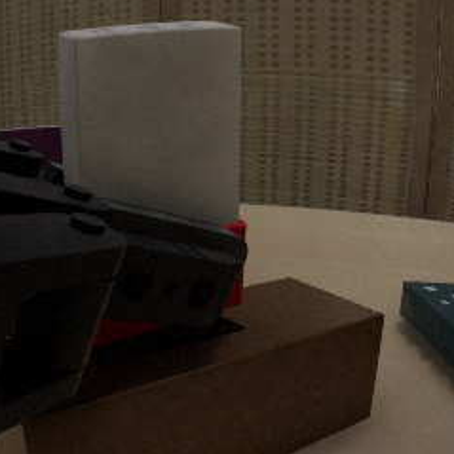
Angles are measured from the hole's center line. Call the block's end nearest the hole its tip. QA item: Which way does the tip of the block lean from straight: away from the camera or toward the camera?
The tip leans 14° away from the camera.
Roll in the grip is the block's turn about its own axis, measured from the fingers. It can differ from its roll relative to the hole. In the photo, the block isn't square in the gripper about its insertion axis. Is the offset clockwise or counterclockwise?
Clockwise
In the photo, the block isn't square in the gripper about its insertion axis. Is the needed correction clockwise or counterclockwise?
Counterclockwise
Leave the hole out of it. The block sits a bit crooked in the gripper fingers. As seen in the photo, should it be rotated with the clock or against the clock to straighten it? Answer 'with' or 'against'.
against
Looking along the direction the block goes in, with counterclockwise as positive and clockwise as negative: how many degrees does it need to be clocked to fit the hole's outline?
7°
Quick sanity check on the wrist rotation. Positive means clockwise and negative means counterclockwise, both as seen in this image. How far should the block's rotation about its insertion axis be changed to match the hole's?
-7°
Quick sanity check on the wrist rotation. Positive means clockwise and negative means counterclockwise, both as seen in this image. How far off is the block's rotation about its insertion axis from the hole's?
7°
